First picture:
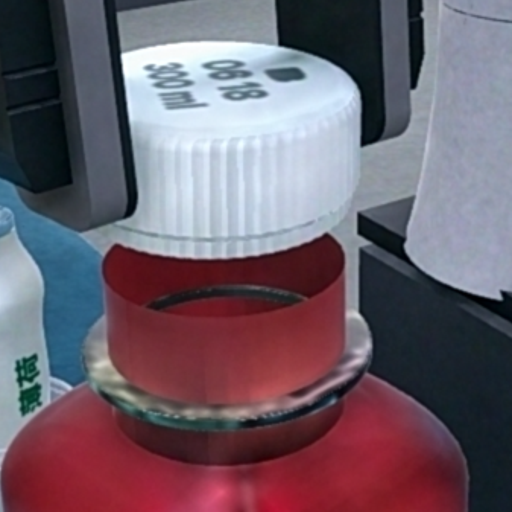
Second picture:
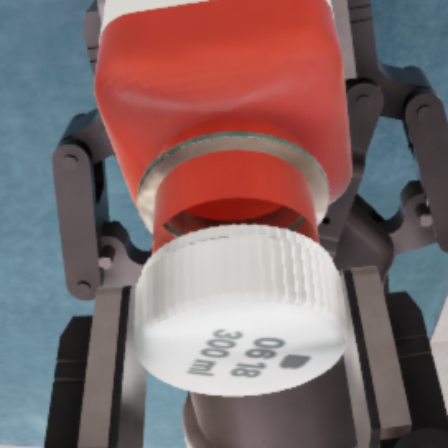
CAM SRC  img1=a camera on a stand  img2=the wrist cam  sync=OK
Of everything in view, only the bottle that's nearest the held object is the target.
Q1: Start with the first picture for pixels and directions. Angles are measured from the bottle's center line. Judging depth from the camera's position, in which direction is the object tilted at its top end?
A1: Toward the camera's position

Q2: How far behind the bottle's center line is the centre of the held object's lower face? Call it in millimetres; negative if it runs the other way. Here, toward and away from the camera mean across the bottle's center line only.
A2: 2

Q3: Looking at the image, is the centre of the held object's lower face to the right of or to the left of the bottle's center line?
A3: left

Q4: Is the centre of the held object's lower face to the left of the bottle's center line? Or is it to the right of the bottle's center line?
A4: left

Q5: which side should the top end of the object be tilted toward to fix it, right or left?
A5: left

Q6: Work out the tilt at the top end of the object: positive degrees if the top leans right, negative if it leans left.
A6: +1.6°
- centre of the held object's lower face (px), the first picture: [214, 197]
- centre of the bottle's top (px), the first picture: [226, 338]
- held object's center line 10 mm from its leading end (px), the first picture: [213, 132]
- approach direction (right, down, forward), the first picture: [0.03, 0.94, 0.35]
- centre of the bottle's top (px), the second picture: [233, 205]
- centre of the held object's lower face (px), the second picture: [238, 280]
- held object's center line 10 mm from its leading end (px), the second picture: [240, 322]
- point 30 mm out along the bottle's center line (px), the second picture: [239, 319]
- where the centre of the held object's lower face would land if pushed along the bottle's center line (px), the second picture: [234, 198]
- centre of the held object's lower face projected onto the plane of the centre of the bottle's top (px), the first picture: [220, 333]
